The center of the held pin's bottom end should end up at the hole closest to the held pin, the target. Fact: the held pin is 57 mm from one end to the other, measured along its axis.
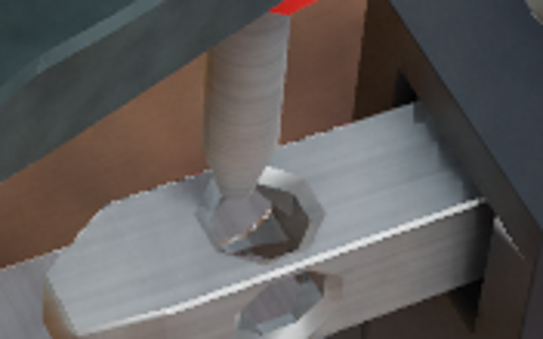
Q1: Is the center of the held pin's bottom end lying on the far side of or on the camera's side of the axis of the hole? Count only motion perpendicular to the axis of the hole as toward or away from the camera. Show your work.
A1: Bottom at (234, 189), hole at (261, 213)
Gap along the axis ≈ 4.9 mm
Pushed straight in, it lands at (231, 230)
Its miss has a component of 18.4 px towards the camera
Scale that way ≈ 10.63 px/mm
Offset = 18.4 / 10.63 = 1.7 mm
Answer: Camera's side

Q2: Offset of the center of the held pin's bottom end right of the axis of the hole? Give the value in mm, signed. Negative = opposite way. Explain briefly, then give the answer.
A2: Bottom at (234, 189), hole at (261, 213)
Gap along the axis ≈ 4.9 mm
Pushed straight in, it lands at (231, 230)
Its miss has a component of 27.8 px left
Scale that way ≈ 13.62 px/mm
Offset = 27.8 / 13.62 = 2.0 mm
Answer: -2.0

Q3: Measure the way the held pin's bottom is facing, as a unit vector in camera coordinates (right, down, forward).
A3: [-0.19, 0.65, 0.74]

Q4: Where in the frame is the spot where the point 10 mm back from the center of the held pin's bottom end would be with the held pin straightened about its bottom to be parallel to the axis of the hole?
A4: (241, 102)
